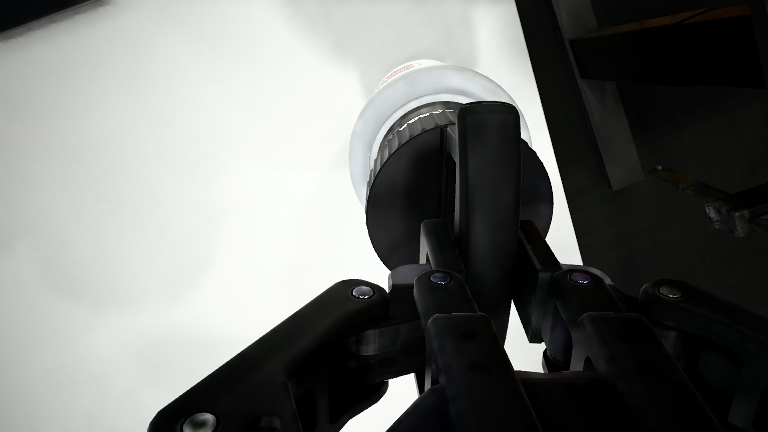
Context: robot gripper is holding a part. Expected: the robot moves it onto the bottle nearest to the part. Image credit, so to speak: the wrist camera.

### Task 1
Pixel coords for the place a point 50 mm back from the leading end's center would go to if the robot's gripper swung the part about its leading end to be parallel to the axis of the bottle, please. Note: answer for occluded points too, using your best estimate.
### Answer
(464, 233)

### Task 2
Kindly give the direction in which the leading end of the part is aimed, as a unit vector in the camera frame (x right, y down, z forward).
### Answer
[-0.03, -0.40, 0.92]

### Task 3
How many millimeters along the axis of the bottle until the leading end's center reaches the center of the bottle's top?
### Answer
Unclear from nearly end-on: about 0 to 20 mm. A look from the side would settle it.

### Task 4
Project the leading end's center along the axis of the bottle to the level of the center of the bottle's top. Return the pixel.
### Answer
(448, 184)

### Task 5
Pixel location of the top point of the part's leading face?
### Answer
(456, 108)

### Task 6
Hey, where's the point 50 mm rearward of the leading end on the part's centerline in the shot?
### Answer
(474, 250)

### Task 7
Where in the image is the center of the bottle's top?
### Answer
(445, 176)

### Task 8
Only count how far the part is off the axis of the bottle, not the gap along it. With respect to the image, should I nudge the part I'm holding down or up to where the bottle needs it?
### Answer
up

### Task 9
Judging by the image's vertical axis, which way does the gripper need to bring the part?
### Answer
Up

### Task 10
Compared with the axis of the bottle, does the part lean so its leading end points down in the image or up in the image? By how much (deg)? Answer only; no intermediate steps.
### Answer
up, 7 degrees

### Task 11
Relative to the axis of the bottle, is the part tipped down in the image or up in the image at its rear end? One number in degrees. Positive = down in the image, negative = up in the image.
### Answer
7

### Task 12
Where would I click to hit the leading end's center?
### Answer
(451, 193)

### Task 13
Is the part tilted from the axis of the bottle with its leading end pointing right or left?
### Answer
left

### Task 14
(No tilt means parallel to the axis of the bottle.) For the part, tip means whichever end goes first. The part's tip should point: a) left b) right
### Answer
b
